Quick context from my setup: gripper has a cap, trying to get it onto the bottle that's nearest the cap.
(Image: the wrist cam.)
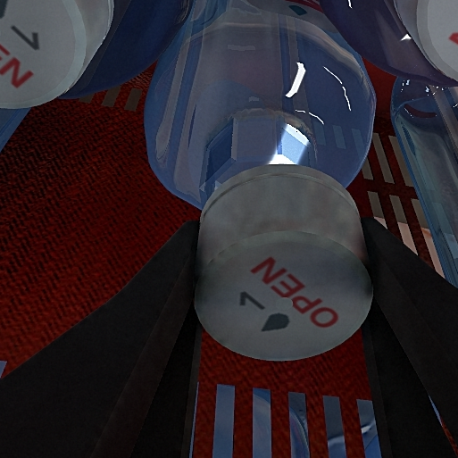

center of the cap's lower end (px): (279, 229)
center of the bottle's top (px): (260, 204)
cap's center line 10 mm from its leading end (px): (281, 264)
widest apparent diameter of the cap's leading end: 160 px
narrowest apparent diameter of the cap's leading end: 126 px
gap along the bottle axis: 7.9 mm
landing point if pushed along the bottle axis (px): (278, 204)
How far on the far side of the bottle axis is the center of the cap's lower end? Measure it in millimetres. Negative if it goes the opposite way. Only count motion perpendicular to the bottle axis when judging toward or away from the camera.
+0.3
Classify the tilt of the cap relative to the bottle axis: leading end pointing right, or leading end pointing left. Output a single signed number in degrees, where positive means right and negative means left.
-0.2
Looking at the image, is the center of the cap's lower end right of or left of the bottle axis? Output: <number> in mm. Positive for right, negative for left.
+3.8
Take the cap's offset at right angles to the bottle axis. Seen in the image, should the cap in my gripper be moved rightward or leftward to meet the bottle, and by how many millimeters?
Leftward, 3.8 mm
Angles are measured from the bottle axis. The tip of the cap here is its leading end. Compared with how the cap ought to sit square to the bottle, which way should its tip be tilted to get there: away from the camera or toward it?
Toward it
